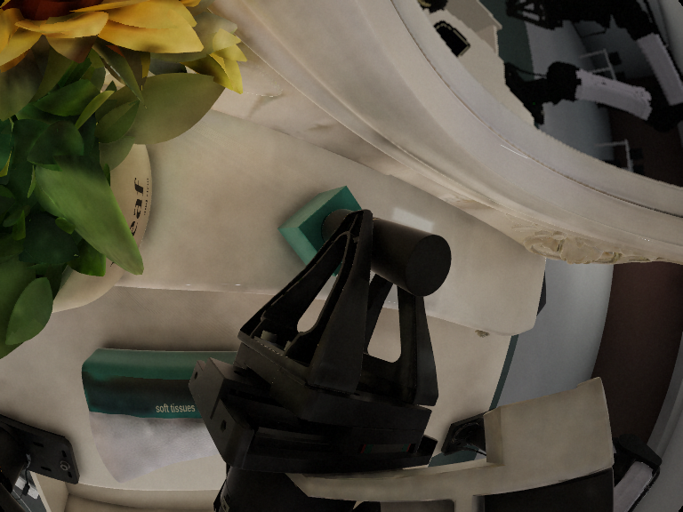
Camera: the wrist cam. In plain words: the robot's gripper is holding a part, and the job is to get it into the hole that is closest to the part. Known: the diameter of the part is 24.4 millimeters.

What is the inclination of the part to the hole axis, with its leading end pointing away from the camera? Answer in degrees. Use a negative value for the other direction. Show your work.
Leading end at (341, 229)
50 mm back along its center line: (392, 250)
If it were straight, that would be at (396, 228)
The difference has a component of 3.0 px towards the camera
At about 1.76 px/mm, that's 3.0 / 1.76 = 1.7 mm
Its rear end leans asin(1.7 / 50) = 2° that way, so its leading end points away from the camera
Final answer: 2

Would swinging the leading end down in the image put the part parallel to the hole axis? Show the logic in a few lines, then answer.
Leading end at (341, 229)
50 mm back along its center line: (392, 250)
If it were straight, that would be at (396, 228)
The difference has a component of 22.2 px down in the image
At about 2.29 px/mm, that's 22.2 / 2.29 = 9.7 mm
Its rear end leans asin(9.7 / 50) = 11° that way, so its leading end points up in the image
Final answer: yes

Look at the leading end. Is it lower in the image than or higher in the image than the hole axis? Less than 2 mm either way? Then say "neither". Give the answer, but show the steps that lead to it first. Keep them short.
Leading end at (341, 229), hole at (339, 230)
Gap along the axis ≈ 4.6 mm
Pushed straight in, it lands at (337, 229)
Its miss has a component of 0.8 px up in the image
Scale that way ≈ 1.68 px/mm
Offset = 0.8 / 1.68 = 0.5 mm
Final answer: neither

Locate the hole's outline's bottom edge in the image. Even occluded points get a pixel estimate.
(340, 251)

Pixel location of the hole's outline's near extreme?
(320, 230)

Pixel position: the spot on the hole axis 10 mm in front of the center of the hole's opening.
(348, 230)

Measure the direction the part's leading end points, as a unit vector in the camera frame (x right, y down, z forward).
[-0.45, -0.26, 0.85]

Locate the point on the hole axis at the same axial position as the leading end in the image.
(343, 230)
